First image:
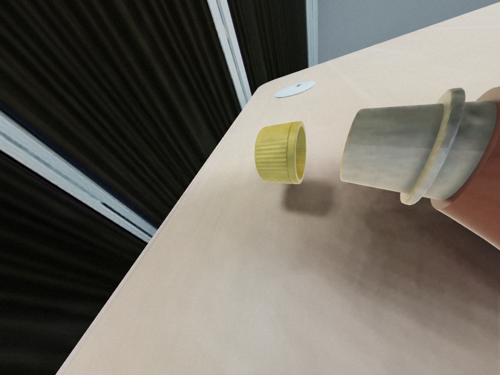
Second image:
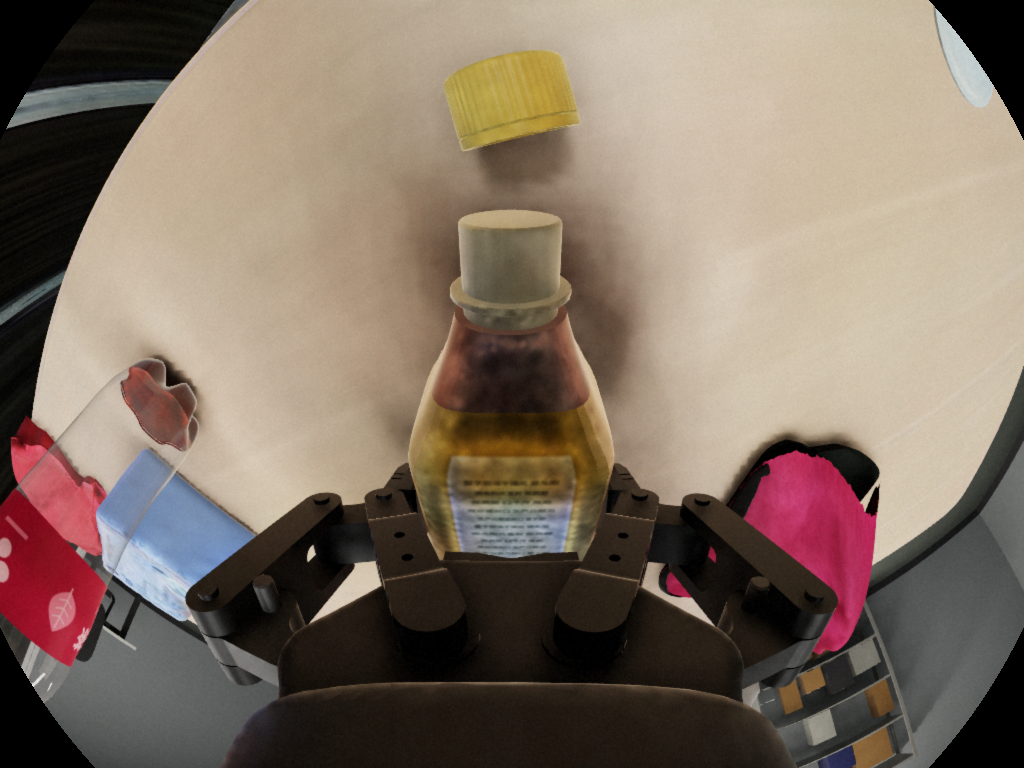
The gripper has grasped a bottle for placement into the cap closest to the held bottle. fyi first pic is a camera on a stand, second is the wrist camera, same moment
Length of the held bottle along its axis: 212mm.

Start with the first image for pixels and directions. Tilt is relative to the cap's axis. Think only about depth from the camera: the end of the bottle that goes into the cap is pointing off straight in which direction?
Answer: Away from the camera
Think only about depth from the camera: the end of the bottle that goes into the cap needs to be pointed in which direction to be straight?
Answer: Toward the camera
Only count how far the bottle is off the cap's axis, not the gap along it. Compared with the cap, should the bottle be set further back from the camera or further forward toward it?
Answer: Further back
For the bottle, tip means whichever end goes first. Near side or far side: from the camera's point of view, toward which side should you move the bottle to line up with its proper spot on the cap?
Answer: Far side
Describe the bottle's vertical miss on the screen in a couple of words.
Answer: Too far up
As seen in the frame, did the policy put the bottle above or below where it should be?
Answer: Above
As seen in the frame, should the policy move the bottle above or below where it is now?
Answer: Below
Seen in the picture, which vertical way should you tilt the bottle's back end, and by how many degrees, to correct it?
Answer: Up, 8.3°
